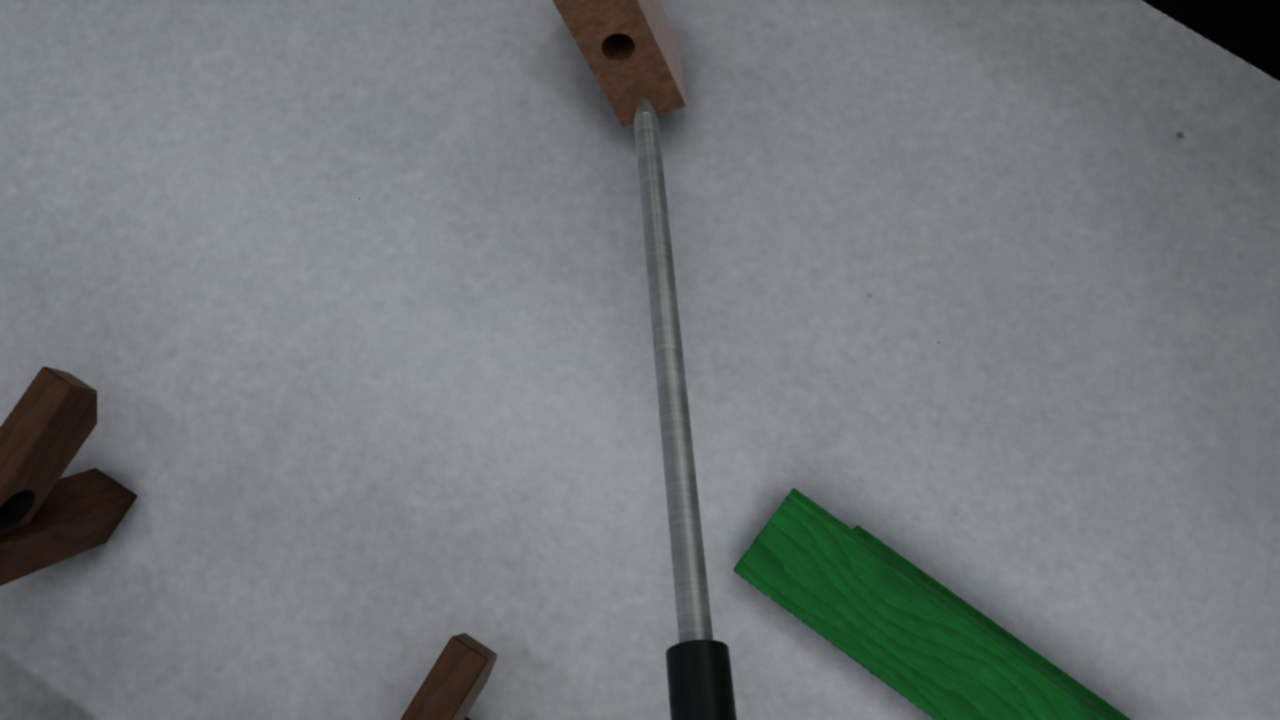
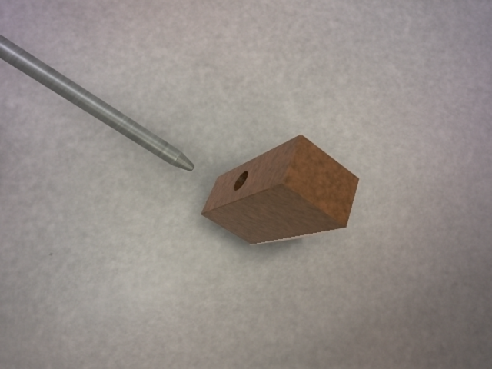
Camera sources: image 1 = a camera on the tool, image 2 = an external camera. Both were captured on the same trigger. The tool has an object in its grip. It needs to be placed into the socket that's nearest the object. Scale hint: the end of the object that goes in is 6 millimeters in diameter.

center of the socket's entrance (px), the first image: (618, 47)
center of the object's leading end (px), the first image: (644, 101)
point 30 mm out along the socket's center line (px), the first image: (624, 129)
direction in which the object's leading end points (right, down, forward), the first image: [-0.06, -0.83, 0.55]
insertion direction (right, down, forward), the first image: [-0.06, -0.83, 0.55]
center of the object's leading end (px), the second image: (192, 168)
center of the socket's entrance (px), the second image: (240, 180)
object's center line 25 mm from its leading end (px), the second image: (131, 129)
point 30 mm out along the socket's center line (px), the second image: (172, 135)
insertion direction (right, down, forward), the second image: [0.78, 0.51, 0.36]
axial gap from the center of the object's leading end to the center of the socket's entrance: 17.1 mm
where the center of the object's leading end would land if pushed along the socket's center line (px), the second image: (230, 192)
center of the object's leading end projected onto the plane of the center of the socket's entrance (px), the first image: (639, 56)
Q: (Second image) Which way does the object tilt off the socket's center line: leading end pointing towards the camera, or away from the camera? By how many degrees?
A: 0°
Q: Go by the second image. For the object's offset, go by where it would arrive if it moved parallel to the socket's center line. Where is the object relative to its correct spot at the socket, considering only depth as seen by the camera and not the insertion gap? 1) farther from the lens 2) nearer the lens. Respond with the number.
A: 1
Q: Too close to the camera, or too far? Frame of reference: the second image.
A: Too far.
